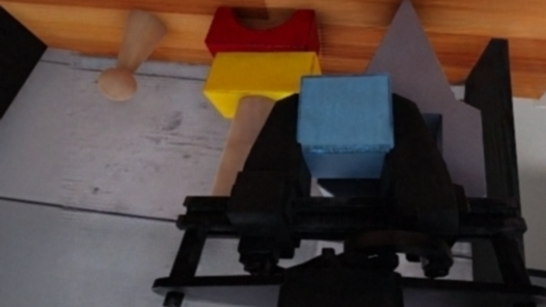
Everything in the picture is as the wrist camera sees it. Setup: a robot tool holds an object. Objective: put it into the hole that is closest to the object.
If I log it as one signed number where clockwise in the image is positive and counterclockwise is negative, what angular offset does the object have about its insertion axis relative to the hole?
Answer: -6°
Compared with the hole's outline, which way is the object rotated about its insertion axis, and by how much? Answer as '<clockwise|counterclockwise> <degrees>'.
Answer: counterclockwise 6
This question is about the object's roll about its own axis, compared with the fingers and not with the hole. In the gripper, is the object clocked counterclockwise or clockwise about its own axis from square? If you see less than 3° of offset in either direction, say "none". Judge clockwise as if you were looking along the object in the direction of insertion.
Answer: none
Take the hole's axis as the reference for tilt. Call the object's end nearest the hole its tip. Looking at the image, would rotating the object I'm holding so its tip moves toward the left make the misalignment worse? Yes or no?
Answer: Yes
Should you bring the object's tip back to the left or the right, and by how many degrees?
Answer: The right, 5°
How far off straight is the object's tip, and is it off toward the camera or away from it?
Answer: 4°, away from the camera
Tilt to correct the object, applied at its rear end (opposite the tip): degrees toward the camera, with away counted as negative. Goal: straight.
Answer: -4°
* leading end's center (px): (347, 145)
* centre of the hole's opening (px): (399, 146)
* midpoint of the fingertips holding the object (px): (346, 116)
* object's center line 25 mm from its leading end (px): (344, 116)
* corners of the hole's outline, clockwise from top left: (361, 111), (442, 113), (443, 187), (354, 180)
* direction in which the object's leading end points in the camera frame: [0.08, 0.37, 0.93]
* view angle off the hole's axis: 26°
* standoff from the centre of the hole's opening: 6.0 mm
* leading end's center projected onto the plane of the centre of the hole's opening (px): (349, 151)
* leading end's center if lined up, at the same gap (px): (399, 139)
